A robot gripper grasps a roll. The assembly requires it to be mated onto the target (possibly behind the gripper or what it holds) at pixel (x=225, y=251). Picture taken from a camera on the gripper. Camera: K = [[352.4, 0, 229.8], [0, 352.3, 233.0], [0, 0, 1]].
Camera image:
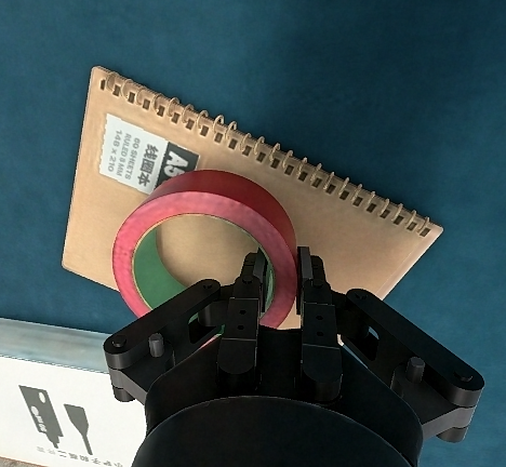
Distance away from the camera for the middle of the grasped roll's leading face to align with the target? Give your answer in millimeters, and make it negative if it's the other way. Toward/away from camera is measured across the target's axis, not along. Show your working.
Leading end at (214, 248), target at (225, 251)
Gap along the axis ≈ 4.2 mm
Pushed straight on, it lands at (215, 244)
Its miss has a component of 3.0 px closer to the camera
Scale that way ≈ 1.26 px/mm
Offset = 3.0 / 1.26 = 2.4 mm
Answer: 2.4

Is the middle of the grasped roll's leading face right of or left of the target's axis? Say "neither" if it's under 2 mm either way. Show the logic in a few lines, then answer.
Leading end at (214, 248), target at (225, 251)
Gap along the axis ≈ 4.2 mm
Pushed straight on, it lands at (215, 244)
Its miss has a component of 11.8 px left
Scale that way ≈ 1.53 px/mm
Offset = 11.8 / 1.53 = 7.7 mm
Answer: Left

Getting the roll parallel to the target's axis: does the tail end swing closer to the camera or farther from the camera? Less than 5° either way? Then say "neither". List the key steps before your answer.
If it were straight, the roll would be seen about 35° from end-on
It's seen about 32° from end-on
Its tail end leans 35 - 32 = 3° closer to the camera, so its leading end points farther from the camera
Answer: neither

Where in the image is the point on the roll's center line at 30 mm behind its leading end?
(203, 274)

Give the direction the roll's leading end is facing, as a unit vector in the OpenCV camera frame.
[0.15, -0.46, 0.88]

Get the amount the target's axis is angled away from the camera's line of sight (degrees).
35°

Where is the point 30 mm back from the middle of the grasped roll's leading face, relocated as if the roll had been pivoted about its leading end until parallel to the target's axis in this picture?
(203, 276)
